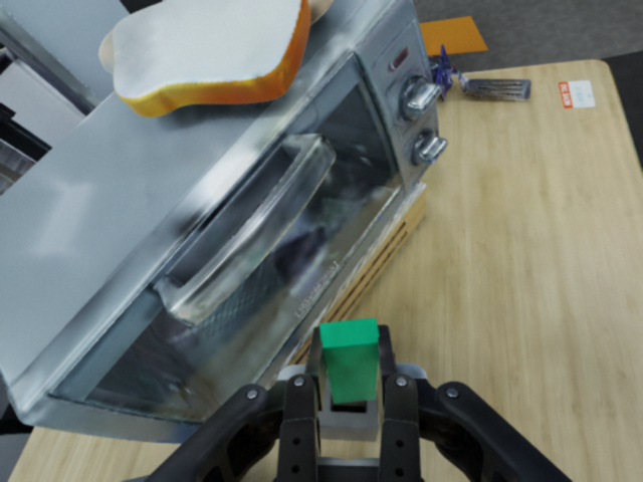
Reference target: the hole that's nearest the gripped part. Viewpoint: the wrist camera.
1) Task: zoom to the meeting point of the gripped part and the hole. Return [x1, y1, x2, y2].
[270, 290, 420, 440]
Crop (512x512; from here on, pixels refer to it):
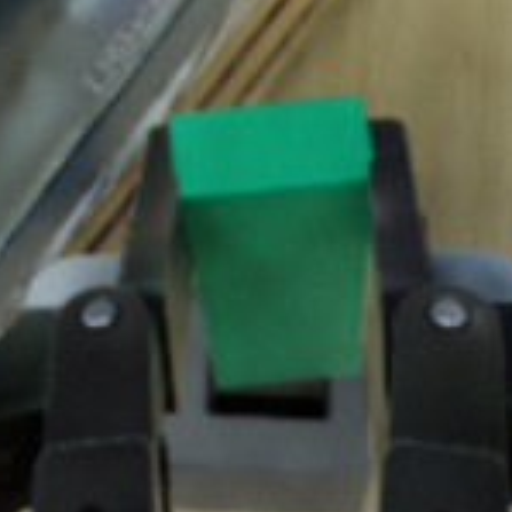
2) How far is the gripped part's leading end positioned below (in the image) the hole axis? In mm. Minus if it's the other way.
+7
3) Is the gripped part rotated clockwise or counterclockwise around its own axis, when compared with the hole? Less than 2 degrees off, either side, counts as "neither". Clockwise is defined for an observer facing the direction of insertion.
Counterclockwise
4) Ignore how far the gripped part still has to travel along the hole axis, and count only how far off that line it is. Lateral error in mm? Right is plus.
3 mm
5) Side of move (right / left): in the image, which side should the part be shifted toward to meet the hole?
Left
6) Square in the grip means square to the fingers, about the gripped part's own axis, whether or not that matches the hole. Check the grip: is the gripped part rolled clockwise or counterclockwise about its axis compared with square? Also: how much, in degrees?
Counterclockwise, 6 degrees
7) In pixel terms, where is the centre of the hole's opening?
[267, 383]
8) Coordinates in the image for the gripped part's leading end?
[284, 346]
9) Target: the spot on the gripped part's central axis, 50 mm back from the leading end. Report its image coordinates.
[277, 251]
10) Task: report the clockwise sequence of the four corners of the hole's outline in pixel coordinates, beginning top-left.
[206, 348], [330, 353], [332, 420], [204, 414]
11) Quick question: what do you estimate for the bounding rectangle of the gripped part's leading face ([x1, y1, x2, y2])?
[210, 304, 361, 390]
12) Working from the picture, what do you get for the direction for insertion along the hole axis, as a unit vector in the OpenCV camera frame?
[0.07, 0.67, 0.74]
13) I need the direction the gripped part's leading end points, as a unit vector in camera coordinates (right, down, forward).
[0.09, 0.67, 0.74]
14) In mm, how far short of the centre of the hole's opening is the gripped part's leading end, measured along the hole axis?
Can't tell exactly at this size: roughly 44 to 75 mm. A closer look would help.
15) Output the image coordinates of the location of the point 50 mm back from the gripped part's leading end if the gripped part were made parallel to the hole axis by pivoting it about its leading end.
[286, 253]
